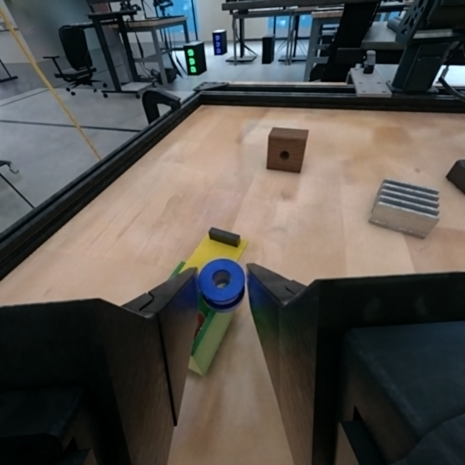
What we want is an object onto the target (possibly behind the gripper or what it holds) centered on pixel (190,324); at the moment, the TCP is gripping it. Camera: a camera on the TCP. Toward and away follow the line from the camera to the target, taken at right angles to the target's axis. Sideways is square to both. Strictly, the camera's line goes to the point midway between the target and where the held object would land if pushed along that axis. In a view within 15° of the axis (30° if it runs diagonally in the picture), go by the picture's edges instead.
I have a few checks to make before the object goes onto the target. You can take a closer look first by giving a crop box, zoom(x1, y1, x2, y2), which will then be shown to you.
zoom(140, 260, 340, 460)
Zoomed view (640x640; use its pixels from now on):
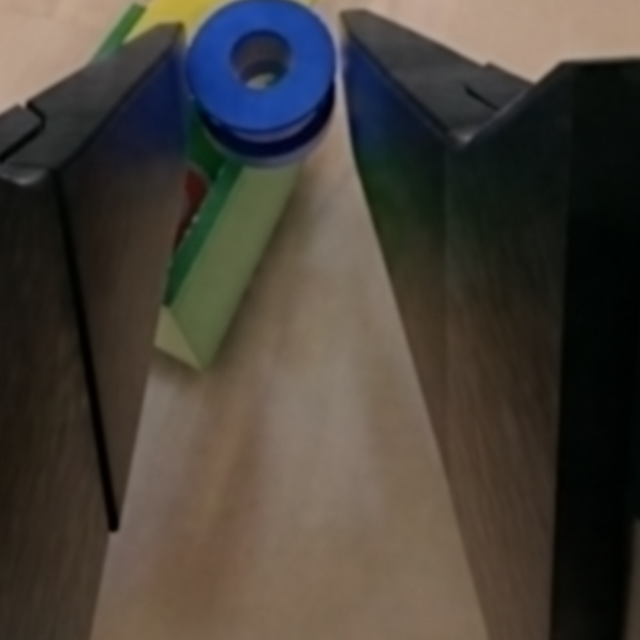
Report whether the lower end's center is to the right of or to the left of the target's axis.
Right
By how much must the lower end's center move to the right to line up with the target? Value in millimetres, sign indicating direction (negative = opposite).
-20.5
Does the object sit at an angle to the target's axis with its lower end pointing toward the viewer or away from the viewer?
Away
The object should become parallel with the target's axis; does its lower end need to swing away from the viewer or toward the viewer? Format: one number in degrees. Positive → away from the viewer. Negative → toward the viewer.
-6
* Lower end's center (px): (268, 101)
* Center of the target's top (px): (163, 206)
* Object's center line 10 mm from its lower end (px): (263, 71)
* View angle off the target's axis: 26 degrees
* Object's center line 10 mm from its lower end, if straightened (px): (262, 63)
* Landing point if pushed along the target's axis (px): (282, 192)
